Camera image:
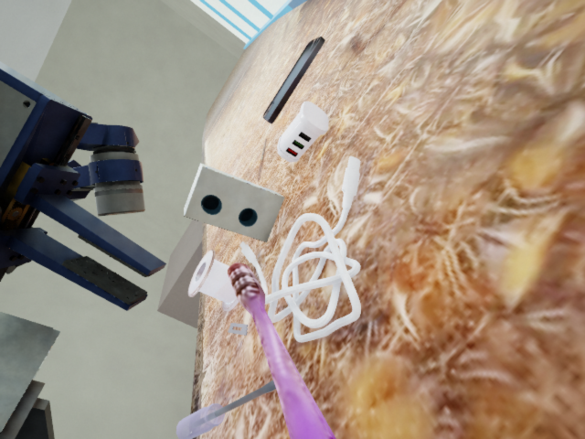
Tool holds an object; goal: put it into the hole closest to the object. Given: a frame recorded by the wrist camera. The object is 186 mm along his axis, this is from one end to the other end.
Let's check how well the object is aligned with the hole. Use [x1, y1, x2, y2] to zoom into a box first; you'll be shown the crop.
[110, 150, 310, 350]
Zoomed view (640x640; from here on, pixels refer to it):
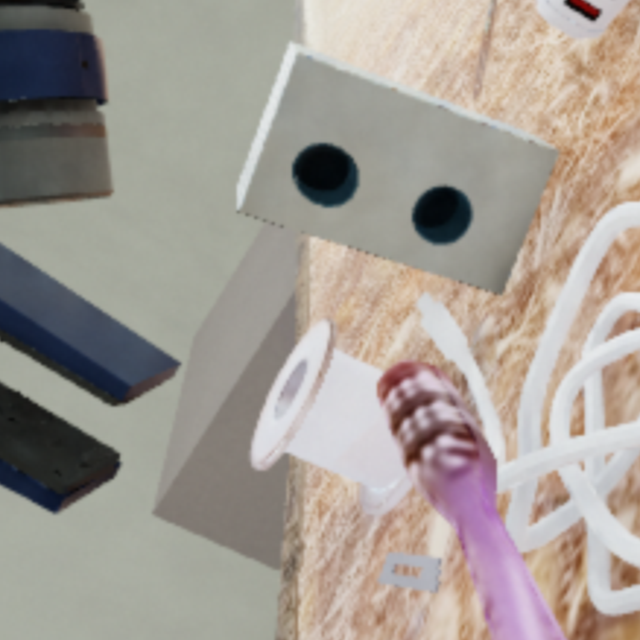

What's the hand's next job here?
Tilt the object's rear end 4.8° left and 12.5° up in the image, pivoting on its leading end. Move the object 3.7 mm up in the image. Then guide it straight in.

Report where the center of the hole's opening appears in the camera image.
[325, 175]

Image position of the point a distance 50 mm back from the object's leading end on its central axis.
[501, 581]

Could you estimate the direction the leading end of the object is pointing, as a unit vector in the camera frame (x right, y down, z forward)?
[-0.38, -0.43, 0.82]

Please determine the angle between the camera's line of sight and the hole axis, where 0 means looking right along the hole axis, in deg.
12.3°

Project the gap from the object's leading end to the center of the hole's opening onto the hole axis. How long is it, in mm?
Unclear from nearly end-on: roughly 136 to 171 mm. A look from the side would settle it.

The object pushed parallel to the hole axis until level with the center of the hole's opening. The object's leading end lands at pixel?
[329, 187]

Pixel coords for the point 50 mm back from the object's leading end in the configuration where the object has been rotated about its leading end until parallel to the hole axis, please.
[470, 519]
